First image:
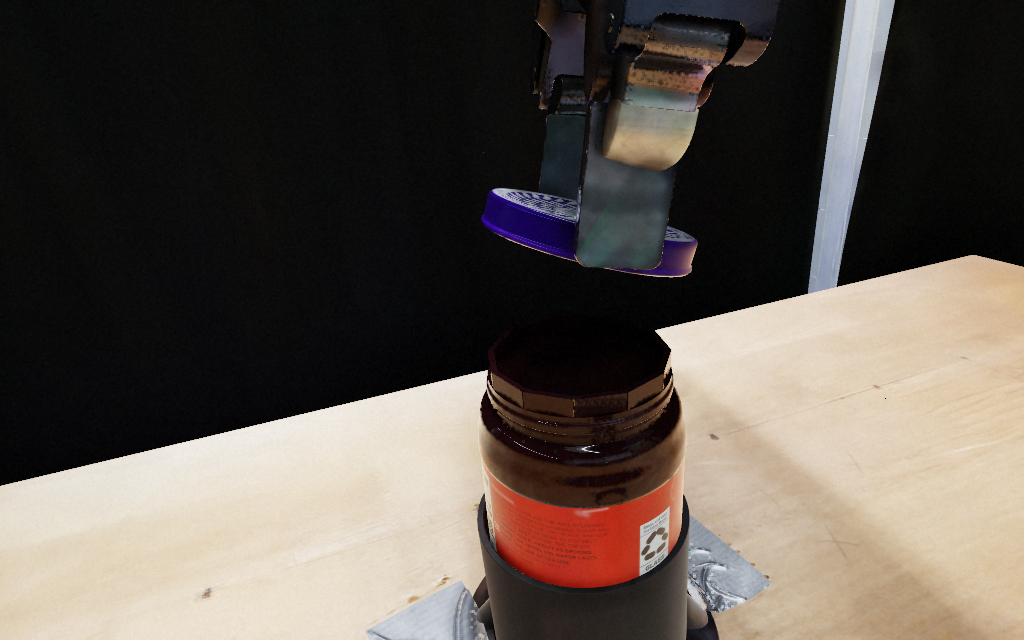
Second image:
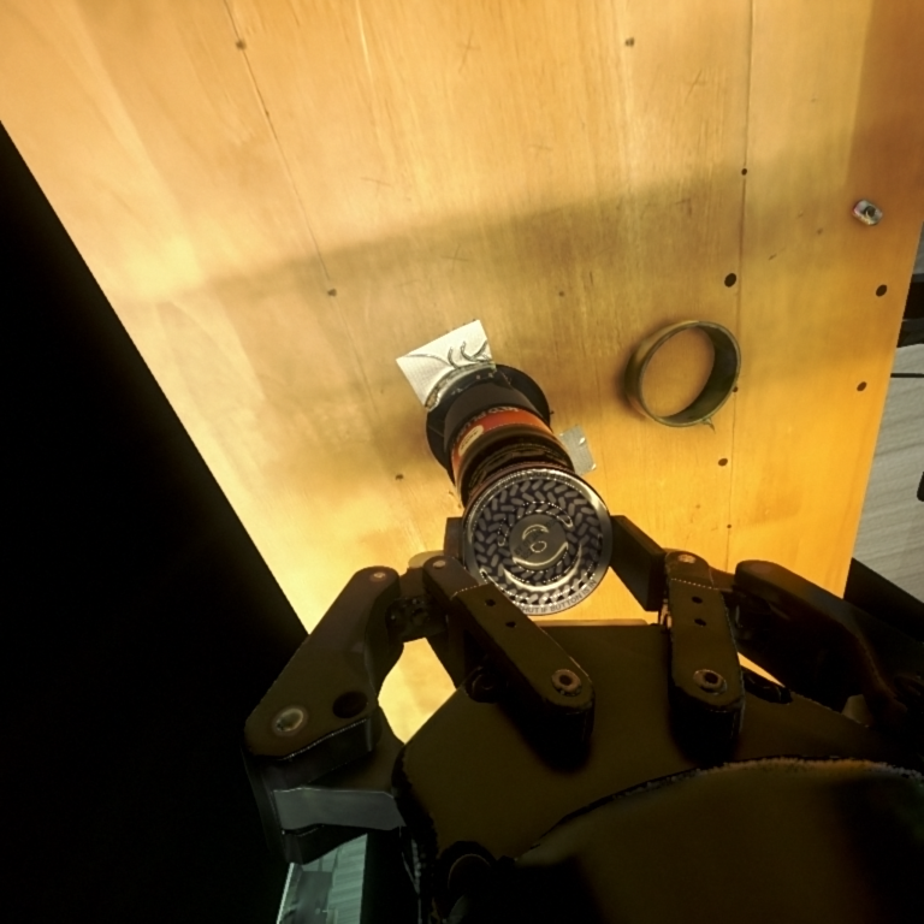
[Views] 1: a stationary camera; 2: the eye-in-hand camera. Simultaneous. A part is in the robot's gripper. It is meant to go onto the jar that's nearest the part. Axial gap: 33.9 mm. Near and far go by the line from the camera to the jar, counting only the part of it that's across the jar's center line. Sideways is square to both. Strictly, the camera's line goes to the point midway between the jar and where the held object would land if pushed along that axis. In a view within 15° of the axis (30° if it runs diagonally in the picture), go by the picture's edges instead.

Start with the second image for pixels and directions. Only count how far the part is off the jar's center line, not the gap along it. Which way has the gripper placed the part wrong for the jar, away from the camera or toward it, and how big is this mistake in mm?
Toward the camera, 6 mm.

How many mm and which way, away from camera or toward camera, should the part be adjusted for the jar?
6 mm away from the camera.

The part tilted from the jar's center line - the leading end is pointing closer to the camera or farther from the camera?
Farther

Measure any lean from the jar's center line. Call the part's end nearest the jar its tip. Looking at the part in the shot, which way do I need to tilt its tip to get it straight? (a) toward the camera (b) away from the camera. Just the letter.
a
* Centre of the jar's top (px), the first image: (577,350)
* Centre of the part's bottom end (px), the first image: (584,243)
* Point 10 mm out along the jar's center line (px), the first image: (576,322)
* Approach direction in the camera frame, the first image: [0.08, 0.91, 0.41]
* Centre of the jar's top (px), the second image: (527,506)
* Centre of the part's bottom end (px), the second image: (533,536)
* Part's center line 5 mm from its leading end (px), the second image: (535,539)
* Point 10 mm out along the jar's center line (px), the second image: (531,515)
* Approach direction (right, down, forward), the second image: [-0.08, -0.39, 0.92]
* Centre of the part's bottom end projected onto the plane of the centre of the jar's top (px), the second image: (516,499)
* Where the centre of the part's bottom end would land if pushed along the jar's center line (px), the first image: (586,340)

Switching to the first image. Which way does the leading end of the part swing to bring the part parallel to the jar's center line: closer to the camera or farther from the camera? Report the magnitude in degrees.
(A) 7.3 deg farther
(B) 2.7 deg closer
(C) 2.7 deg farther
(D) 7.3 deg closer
A

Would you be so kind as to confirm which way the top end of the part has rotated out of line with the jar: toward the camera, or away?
Away
